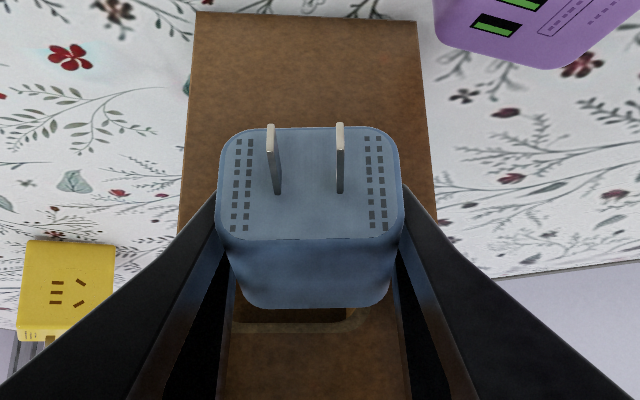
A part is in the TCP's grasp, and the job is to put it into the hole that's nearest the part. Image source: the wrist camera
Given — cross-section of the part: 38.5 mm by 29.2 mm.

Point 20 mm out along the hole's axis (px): [290, 245]
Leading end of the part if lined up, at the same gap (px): [288, 260]
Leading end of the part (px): [314, 257]
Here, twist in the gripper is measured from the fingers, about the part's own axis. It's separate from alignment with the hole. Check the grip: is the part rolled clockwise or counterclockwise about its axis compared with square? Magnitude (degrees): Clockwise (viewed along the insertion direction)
0 deg
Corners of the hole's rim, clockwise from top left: [219, 217], [355, 219], [360, 322], [213, 323]
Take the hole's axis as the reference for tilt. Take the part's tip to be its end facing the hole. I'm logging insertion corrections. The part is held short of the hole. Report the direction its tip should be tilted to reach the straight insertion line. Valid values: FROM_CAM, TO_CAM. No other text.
FROM_CAM
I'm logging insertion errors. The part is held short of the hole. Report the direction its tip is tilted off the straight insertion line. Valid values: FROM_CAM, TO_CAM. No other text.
TO_CAM
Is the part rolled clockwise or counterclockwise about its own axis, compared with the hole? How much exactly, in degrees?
Clockwise, 1 deg
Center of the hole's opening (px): [287, 268]
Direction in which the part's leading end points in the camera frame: [0.02, 0.49, 0.87]
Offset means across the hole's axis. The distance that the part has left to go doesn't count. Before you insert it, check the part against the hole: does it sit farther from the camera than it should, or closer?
Farther
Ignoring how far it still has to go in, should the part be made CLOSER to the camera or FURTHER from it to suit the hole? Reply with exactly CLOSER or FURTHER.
CLOSER
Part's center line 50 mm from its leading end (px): [306, 151]
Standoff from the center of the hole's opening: 7.7 mm
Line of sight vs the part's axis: 24 deg
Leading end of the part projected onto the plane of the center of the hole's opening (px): [312, 265]
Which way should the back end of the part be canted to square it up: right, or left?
It should be canted right.
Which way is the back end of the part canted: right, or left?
It's canted left.
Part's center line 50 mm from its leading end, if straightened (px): [335, 177]
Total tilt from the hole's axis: 9 deg
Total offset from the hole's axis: 7.0 mm
